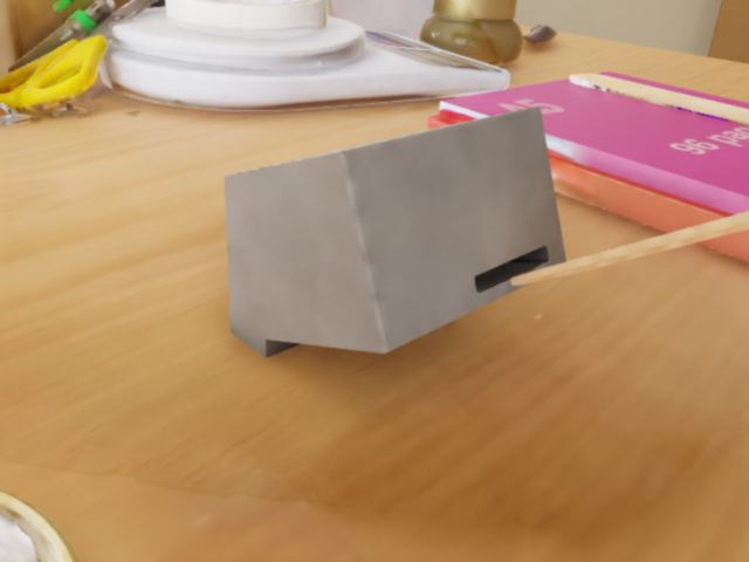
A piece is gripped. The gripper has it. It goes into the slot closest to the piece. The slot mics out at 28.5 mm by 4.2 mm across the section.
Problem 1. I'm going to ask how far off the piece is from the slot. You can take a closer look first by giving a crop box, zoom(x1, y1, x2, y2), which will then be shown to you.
zoom(379, 120, 749, 490)
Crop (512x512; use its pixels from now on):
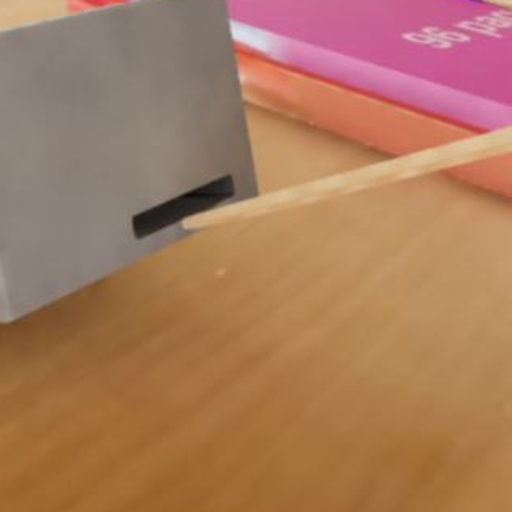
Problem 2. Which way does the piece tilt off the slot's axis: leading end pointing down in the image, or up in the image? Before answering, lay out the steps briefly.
Leading end at (209, 220)
50 mm back along its center line: (461, 152)
If it were straight, that would be at (509, 221)
The difference has a component of 68.3 px up in the image
At about 7.48 px/mm, that's 68.3 / 7.48 = 9.1 mm
Its rear end leans asin(9.1 / 50) = 10° that way, so its leading end points down in the image
Answer: Down
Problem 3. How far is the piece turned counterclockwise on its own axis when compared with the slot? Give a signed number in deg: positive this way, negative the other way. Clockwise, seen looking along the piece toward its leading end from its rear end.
-9
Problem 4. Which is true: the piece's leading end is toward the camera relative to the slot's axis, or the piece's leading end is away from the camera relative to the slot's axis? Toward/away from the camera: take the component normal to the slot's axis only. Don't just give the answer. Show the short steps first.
Leading end at (209, 220), slot at (186, 205)
Gap along the axis ≈ 3.0 mm
Pushed straight in, it lands at (195, 220)
Its miss has a component of 9.7 px away from the camera
Scale that way ≈ 3.62 px/mm
Offset = 9.7 / 3.62 = 2.7 mm
Answer: Away
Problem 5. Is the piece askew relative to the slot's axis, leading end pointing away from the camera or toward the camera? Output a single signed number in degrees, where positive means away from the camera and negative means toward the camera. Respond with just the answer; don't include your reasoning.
12
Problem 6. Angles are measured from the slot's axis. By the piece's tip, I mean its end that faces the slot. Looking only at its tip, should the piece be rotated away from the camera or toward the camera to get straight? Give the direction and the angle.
Toward the camera, 12°
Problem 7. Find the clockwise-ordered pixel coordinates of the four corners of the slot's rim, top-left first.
(130, 216), (231, 173), (235, 195), (135, 241)
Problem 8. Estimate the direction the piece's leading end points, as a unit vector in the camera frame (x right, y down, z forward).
[-0.47, 0.18, 0.86]
